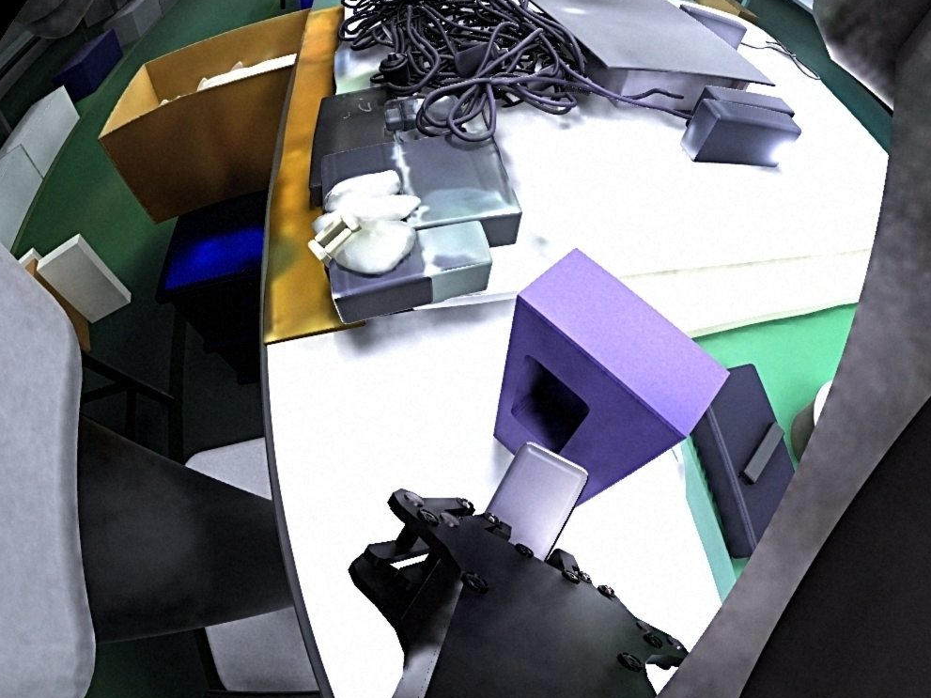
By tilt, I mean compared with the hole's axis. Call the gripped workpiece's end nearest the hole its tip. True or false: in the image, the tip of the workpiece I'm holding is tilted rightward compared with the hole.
False
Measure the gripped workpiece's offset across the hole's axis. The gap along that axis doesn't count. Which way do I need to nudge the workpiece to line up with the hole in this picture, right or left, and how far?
Left, 16.3 mm
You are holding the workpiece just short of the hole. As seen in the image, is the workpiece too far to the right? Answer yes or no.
Yes
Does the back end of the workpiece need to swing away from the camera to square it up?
No
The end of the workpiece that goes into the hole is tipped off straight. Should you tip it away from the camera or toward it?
away
